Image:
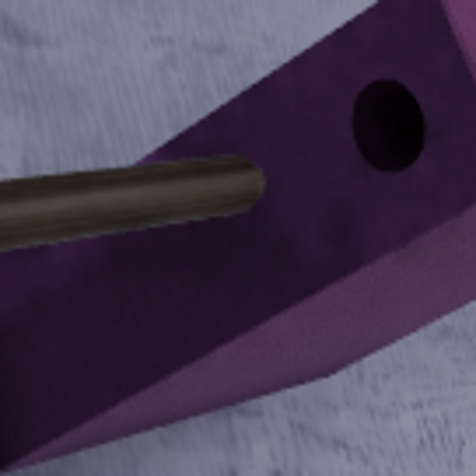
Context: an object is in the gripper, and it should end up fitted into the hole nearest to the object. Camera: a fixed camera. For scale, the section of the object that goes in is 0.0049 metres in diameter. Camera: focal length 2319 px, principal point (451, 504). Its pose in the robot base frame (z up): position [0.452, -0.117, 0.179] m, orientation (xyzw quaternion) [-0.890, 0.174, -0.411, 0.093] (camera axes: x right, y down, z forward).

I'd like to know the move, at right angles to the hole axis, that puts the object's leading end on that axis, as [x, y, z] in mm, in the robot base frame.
[0.0, 0.6, 6.4]
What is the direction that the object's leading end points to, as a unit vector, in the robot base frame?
[1.00, -0.01, -0.07]
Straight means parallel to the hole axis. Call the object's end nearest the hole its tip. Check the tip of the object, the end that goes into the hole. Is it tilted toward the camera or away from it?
Away from it
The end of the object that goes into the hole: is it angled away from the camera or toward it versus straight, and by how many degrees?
Away from the camera, 4°
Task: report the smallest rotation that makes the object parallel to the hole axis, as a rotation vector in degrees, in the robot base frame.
[0, -4, 1]
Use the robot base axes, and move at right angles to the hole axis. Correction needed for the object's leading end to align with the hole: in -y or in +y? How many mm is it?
1 mm +y
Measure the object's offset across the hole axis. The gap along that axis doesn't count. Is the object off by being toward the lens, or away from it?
Away from the lens, 6 mm.
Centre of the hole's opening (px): (388, 126)
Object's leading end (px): (248, 182)
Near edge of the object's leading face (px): (270, 178)
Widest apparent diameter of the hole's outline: 95 px
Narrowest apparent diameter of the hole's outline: 72 px
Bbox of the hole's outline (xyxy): [352, 78, 424, 173]
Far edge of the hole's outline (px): (352, 132)
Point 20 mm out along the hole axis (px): (220, 155)
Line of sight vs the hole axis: 39°
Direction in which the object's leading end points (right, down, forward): [0.56, -0.20, 0.81]
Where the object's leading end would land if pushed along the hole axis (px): (337, 165)
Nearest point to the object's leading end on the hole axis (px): (298, 141)
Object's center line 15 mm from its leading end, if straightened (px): (112, 207)
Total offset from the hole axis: 6 mm
